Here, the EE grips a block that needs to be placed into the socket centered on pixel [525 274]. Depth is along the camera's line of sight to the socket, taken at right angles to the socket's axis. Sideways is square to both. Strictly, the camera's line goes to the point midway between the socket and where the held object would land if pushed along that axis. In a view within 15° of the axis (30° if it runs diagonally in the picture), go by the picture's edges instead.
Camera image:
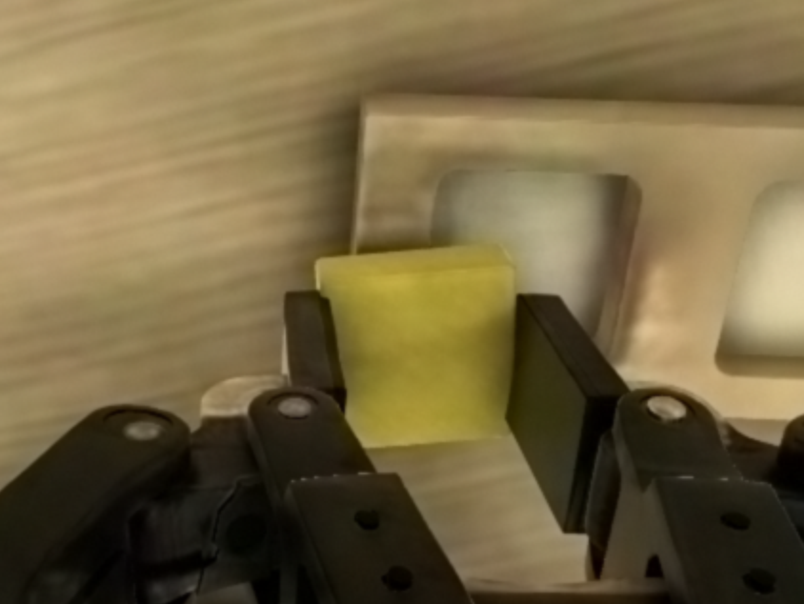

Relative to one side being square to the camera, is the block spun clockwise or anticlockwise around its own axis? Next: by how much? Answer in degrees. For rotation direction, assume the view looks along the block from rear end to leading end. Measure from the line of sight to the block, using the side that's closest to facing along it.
Clockwise, 16°

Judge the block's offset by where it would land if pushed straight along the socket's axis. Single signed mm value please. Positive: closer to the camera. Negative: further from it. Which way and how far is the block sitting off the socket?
-1.1

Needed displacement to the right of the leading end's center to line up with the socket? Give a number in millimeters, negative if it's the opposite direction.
+21.3

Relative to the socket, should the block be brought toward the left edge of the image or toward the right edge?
It should be brought toward the right edge.

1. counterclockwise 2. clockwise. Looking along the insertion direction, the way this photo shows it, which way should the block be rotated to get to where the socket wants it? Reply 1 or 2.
2

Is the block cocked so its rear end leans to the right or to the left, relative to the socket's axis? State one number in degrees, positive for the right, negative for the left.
+4

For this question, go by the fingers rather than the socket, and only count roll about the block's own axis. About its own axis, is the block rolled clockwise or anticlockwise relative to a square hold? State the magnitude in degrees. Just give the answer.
Anticlockwise, 6°
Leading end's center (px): (409, 333)
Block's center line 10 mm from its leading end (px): (419, 361)
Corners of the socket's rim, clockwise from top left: (437, 167), (647, 175), (606, 371), (415, 362)
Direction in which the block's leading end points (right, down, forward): [-0.02, -0.44, 0.90]
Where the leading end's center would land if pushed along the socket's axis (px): (406, 316)
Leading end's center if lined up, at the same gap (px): (533, 290)
